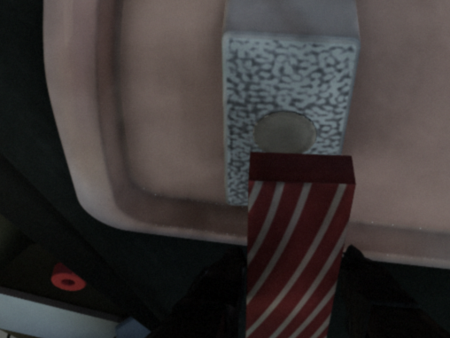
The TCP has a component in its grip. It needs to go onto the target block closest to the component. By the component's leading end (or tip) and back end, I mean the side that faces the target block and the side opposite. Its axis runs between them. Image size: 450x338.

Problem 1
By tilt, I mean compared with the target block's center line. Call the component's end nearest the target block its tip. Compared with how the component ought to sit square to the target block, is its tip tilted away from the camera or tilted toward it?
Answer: Away from the camera
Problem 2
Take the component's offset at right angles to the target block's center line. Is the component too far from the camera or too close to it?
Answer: Too far from the camera, by 15 mm.
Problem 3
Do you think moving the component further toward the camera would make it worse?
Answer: No
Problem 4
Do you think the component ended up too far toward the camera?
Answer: No
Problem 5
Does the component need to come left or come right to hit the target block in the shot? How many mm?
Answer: Left, 2 mm
